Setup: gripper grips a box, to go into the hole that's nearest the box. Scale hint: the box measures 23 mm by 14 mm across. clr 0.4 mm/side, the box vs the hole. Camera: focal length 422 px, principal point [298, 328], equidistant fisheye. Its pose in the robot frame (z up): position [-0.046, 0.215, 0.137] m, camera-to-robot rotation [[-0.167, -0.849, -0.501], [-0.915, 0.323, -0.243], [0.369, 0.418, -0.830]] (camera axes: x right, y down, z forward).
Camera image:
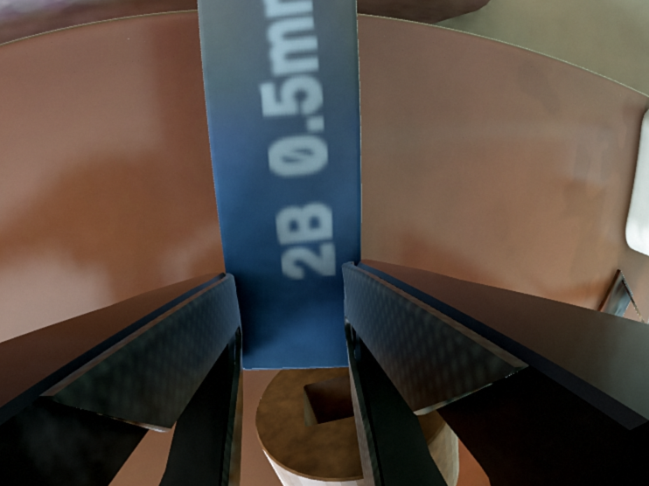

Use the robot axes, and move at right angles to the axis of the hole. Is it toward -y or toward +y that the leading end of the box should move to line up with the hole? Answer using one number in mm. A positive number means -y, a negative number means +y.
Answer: 8.3

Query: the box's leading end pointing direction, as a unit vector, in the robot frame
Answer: [-0.99, 0.10, -0.06]

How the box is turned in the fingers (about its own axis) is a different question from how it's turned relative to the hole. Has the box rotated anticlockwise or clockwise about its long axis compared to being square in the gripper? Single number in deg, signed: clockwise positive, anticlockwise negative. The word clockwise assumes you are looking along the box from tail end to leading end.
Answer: 2.0

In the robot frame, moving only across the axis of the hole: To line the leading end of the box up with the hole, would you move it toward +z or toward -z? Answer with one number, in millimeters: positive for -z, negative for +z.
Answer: 1.8

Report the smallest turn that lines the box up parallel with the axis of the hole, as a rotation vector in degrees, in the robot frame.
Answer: [0, 3, 14]

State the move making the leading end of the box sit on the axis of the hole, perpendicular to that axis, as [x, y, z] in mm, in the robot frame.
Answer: [1.2, -8.3, -1.8]

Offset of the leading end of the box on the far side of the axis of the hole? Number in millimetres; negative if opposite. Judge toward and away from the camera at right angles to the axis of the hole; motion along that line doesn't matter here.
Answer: -3.7

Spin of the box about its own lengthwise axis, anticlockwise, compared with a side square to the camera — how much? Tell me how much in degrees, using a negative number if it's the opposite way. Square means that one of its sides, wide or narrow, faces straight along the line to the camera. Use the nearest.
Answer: -2.7

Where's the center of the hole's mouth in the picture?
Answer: [351, 394]

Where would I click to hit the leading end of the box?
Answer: [299, 349]

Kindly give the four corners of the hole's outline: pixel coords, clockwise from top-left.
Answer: [303, 385], [393, 363], [405, 403], [304, 427]

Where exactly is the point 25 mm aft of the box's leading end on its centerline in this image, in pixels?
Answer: [292, 233]

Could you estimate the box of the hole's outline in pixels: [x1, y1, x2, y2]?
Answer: [303, 363, 405, 427]

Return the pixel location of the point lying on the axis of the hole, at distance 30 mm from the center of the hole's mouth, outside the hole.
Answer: [318, 288]

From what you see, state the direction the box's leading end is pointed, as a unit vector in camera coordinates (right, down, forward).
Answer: [0.05, 0.85, 0.52]

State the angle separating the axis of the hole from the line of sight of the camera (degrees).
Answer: 47.2

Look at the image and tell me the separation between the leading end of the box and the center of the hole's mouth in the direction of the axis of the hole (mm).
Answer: 19.9

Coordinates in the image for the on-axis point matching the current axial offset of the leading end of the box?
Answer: [330, 328]

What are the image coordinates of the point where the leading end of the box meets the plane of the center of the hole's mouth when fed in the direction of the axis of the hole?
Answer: [324, 414]
